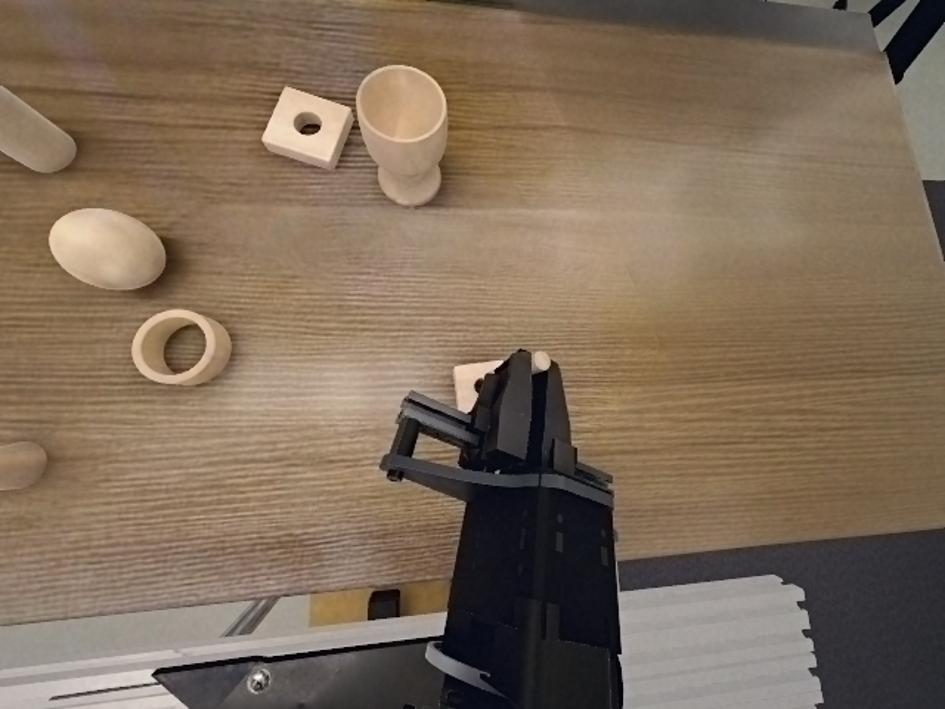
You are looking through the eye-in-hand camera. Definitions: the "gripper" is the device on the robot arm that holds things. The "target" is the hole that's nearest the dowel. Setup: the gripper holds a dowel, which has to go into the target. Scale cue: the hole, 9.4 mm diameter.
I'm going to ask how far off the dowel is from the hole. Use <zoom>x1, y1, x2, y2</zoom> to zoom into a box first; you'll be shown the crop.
<zoom>420, 290, 570, 440</zoom>
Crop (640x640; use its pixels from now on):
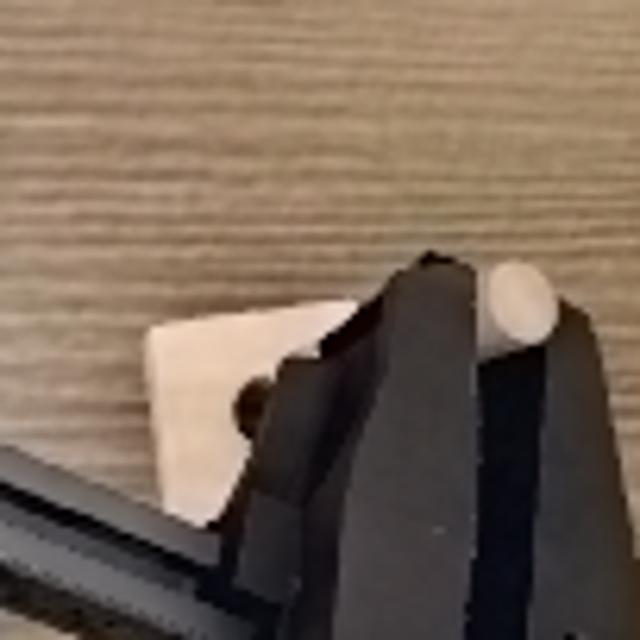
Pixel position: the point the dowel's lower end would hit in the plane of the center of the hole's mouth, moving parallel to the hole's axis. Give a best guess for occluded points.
[294, 385]
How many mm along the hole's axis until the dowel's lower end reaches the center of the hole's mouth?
Unclear from nearly end-on: probably 0 to 14 mm. A look from the side would help.
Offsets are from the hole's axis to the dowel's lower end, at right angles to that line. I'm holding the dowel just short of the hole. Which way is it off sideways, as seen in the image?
Right.
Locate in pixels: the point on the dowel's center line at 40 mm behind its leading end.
[470, 316]
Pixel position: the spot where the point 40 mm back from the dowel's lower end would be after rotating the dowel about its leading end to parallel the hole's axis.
[362, 353]
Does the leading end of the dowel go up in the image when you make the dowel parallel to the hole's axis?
Yes
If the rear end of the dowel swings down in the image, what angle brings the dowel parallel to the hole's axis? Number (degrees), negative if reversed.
6.4
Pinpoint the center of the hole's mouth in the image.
[269, 411]
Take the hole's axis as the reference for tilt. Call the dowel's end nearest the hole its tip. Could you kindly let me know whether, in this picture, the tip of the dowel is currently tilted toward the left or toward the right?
The tip is tilted toward the left.
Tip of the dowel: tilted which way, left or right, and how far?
18.5° to the left
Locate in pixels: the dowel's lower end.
[299, 383]
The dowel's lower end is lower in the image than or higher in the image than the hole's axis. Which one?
Higher
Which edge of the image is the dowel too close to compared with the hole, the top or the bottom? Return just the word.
top
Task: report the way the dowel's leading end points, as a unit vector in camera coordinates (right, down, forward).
[-0.42, 0.25, 0.87]
